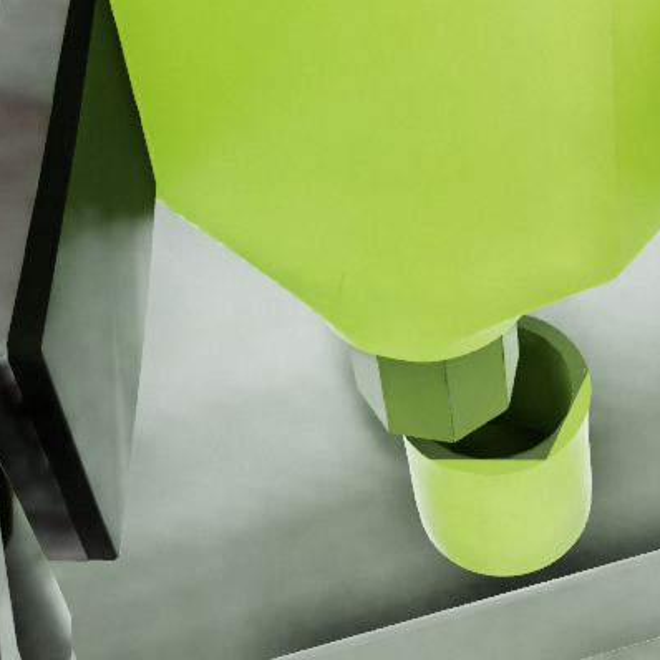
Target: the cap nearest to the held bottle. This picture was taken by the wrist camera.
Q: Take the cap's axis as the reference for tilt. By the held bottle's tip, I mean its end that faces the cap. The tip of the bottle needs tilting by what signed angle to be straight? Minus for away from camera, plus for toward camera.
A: +4°
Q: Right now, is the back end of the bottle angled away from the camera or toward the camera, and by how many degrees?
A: Toward the camera, 4 degrees
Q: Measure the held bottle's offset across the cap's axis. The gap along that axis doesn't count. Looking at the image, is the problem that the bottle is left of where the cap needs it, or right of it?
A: It's left of it.
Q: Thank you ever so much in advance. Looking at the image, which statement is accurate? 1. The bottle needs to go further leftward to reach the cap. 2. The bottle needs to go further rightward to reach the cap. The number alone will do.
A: 2
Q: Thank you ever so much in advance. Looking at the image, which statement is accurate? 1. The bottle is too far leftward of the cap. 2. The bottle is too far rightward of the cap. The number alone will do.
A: 1
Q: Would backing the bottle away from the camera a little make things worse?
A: No
